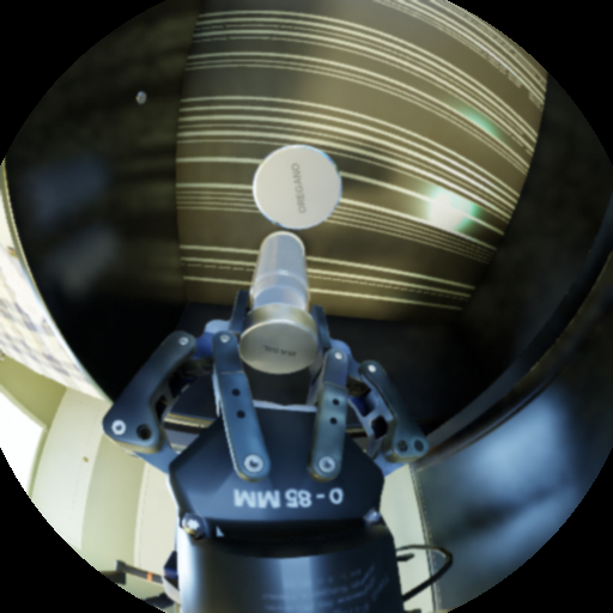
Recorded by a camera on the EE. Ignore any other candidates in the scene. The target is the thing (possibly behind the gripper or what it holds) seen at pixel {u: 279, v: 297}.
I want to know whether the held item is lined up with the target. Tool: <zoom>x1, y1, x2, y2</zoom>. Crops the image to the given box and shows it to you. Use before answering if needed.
<zoom>190, 210, 350, 370</zoom>
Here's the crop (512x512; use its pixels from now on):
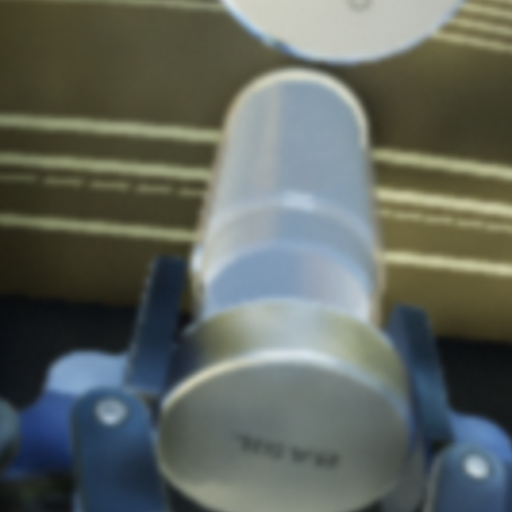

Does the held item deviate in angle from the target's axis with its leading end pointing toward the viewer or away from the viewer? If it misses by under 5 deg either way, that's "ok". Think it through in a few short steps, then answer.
If it were straight, the held item would be seen about 46° from end-on
It's seen about 46° from end-on
Its back end leans 46 - 46 = 0°
So: ok

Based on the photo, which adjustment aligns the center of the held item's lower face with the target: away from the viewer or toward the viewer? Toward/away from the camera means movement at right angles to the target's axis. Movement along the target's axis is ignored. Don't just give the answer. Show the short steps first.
Leading end at x=284, y=394, target at x=287, y=281
Gap along the axis ≈ 37.1 mm
Pushed straight on, it lands at x=289, y=270
Its miss has a component of 11.3 px toward the viewer
Scale that way ≈ 3.64 px/mm
Offset = 11.3 / 3.64 = 3.1 mm
So: away
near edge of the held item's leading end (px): x=288, y=297
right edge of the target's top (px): x=383, y=286
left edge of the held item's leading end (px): x=160, y=389
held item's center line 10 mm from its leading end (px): x=283, y=436
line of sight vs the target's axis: 38 deg
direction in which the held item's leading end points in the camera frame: [-0.07, -0.63, 0.77]
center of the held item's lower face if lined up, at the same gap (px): x=282, y=406
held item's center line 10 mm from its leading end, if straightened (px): x=282, y=436
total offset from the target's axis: 3.1 mm
